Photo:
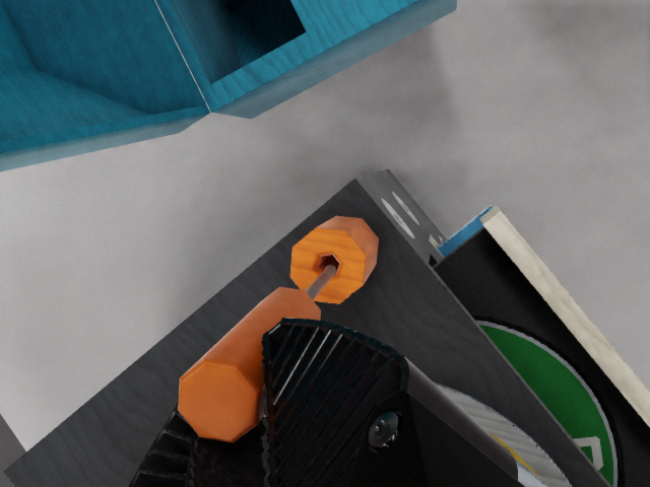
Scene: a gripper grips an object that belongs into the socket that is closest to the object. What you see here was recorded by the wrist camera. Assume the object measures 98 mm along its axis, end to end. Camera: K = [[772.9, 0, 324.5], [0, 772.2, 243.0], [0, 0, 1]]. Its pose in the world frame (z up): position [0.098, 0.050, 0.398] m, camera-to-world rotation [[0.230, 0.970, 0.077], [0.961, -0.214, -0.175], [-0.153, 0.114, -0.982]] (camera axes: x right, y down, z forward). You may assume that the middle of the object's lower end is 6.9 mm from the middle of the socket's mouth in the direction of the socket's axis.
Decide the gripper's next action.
Tilt the object's tail end 3° to the right and 5° toward the top of the picture, pivoting on its leading end. Shift the object 2.2 mm to the left. Then guide it straight in.
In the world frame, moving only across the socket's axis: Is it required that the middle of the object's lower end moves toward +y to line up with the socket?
no
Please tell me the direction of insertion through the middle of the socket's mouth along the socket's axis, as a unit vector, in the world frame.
[0.00, 0.00, -1.00]
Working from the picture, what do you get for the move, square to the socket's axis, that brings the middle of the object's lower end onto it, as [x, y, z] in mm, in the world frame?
[-0.5, -2.1, 0.0]
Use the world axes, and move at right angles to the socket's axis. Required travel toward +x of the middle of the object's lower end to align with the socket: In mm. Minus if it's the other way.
-0.5
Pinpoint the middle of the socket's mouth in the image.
[327, 266]
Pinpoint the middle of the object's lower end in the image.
[331, 269]
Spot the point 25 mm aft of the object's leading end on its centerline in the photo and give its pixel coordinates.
[312, 291]
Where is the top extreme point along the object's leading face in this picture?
[331, 263]
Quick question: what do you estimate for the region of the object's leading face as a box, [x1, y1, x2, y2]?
[325, 263, 337, 275]
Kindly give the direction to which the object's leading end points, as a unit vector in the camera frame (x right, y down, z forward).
[0.20, -0.19, 0.96]
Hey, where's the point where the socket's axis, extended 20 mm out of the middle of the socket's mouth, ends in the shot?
[316, 276]
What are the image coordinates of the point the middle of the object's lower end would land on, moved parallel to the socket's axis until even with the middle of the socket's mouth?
[334, 266]
